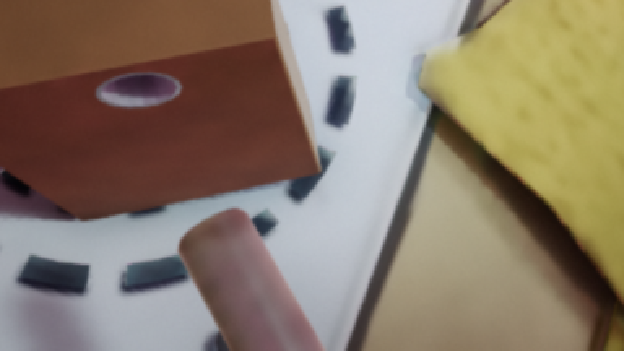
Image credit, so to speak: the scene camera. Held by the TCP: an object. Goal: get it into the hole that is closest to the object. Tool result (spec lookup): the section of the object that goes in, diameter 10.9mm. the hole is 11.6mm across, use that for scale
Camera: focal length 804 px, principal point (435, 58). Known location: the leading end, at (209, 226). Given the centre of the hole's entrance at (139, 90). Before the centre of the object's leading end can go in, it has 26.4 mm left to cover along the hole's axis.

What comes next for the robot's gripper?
Tilt the object's rear end 21 degrees left, pivoting on its leading end. Move the object 8.5 mm left and 6.7 mm away from the camera. Then push it straight in.
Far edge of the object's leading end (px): (209, 237)
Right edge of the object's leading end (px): (244, 208)
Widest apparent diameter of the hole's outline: 75 px
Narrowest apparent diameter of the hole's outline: 30 px
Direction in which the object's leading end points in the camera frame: [-0.55, -0.79, 0.28]
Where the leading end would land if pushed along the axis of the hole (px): (192, 67)
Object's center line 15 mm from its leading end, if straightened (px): (221, 330)
